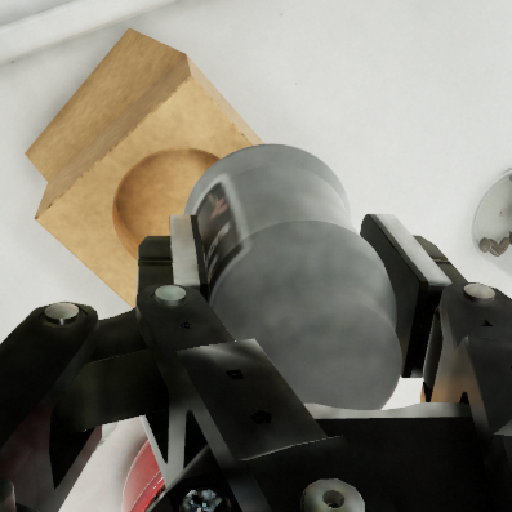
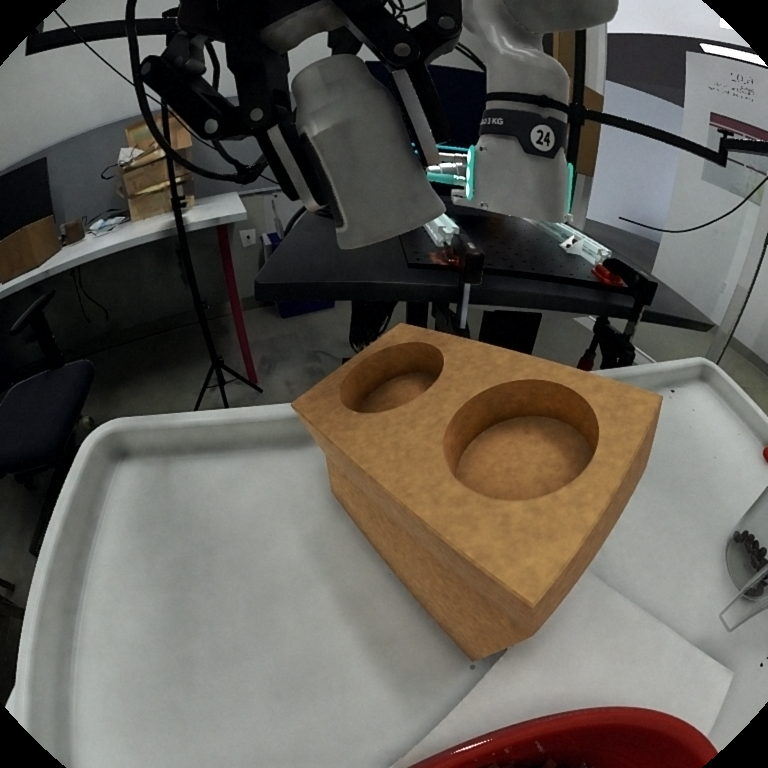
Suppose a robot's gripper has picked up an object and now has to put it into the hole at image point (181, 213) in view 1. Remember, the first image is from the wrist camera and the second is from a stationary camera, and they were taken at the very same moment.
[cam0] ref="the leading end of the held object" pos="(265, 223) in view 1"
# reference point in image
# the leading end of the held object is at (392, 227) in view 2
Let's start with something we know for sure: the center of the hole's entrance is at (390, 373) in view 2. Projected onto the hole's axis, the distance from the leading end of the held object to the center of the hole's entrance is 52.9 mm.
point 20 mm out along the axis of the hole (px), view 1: (183, 238)
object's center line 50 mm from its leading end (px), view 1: (303, 321)
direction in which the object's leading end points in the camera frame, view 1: [-0.06, -0.44, 0.89]
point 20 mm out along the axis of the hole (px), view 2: (371, 333)
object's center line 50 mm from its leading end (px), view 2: (344, 111)
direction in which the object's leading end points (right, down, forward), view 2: [0.35, 0.77, 0.53]
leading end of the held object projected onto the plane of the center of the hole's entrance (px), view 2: (434, 338)
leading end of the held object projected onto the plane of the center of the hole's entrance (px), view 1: (242, 160)

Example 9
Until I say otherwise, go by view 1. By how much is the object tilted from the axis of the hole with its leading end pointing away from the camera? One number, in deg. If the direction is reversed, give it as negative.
0

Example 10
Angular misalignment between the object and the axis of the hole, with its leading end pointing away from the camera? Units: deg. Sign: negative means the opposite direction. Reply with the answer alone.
0

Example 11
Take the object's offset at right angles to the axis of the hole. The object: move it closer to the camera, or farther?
Farther

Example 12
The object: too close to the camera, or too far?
Too close

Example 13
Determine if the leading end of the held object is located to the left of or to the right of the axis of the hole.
right

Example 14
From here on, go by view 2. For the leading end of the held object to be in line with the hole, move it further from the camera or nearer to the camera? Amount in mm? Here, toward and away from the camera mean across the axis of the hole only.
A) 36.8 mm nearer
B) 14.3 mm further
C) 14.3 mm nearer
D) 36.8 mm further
C

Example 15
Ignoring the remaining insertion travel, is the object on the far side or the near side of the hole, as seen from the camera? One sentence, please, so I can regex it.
It is on the far side.
